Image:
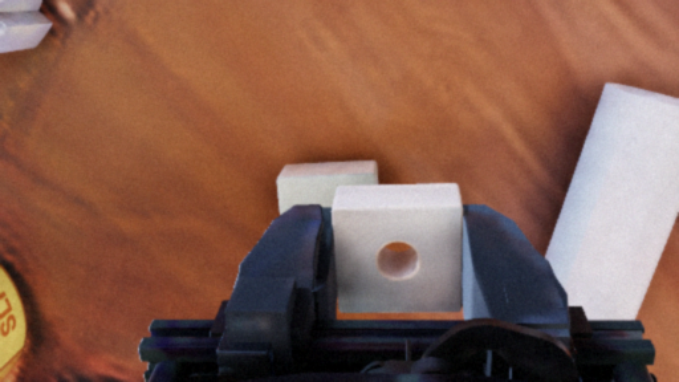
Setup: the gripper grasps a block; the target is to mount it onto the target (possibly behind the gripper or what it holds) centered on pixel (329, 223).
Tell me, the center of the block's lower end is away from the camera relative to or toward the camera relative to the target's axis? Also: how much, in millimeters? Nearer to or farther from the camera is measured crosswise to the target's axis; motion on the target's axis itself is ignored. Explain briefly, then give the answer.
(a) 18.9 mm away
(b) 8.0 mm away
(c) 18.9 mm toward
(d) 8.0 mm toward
Leading end at (398, 235), target at (329, 223)
Gap along the axis ≈ 22.9 mm
Pushed straight on, it lands at (398, 208)
Its miss has a component of 25.4 px toward the camera
Scale that way ≈ 3.18 px/mm
Offset = 25.4 / 3.18 = 8.0 mm
Answer: d
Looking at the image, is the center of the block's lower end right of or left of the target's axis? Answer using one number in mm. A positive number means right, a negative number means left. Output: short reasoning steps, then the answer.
Leading end at (398, 235), target at (329, 223)
Gap along the axis ≈ 22.9 mm
Pushed straight on, it lands at (398, 208)
Its miss has a component of 66.6 px right
Scale that way ≈ 3.37 px/mm
Offset = 66.6 / 3.37 = 19.8 mm
Answer: 19.8
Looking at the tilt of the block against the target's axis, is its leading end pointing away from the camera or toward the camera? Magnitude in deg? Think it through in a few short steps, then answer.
If it were straight, the block would be seen about 21° from end-on
It's seen about 26° from end-on
Its rear end leans 26 - 21 = 5° away from the camera, so its leading end points toward the camera
Answer: 5 degrees toward
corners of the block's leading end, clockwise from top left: (336, 185), (458, 182), (458, 283), (342, 284)
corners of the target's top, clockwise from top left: (275, 177), (375, 172), (381, 268), (284, 271)
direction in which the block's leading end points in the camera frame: [0.08, -0.39, 0.92]
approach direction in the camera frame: [0.08, -0.29, 0.95]
